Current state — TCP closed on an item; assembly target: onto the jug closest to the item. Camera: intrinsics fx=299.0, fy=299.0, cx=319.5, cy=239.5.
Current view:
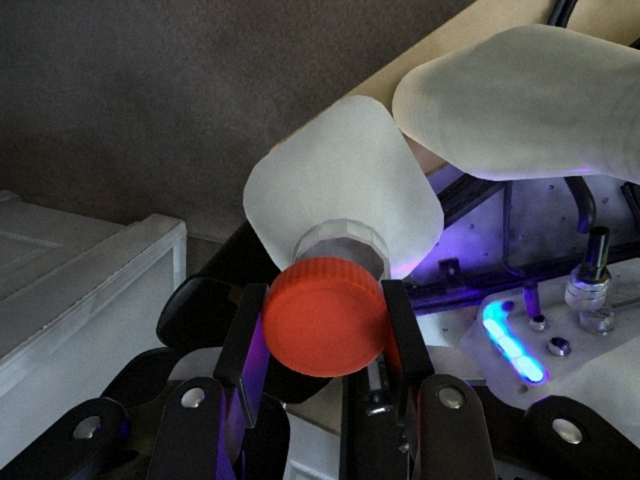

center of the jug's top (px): [341, 279]
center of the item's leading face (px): [325, 306]
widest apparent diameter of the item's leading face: 116 px
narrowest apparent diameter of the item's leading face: 95 px
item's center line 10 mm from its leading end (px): [324, 325]
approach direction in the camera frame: [0.08, -0.43, 0.90]
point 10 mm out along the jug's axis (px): [340, 297]
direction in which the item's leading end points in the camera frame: [0.03, -0.41, 0.91]
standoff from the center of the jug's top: 3 mm
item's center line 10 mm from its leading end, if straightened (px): [323, 326]
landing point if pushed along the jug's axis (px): [325, 300]

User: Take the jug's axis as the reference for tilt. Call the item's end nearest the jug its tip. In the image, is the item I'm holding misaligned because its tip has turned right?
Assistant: No

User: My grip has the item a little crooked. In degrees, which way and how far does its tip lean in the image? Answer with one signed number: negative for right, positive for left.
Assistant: 3°

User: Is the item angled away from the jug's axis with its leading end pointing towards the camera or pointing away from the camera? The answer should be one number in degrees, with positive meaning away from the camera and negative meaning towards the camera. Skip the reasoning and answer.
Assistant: 1

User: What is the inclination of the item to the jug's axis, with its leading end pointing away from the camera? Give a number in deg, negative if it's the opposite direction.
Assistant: 1

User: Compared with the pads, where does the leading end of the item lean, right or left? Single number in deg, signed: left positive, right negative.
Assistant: 0

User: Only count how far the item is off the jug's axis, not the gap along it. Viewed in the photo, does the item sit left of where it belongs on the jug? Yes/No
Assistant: Yes

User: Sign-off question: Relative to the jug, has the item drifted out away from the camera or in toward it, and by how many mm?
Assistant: Out away from the camera, 9 mm

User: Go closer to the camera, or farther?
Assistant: Closer.
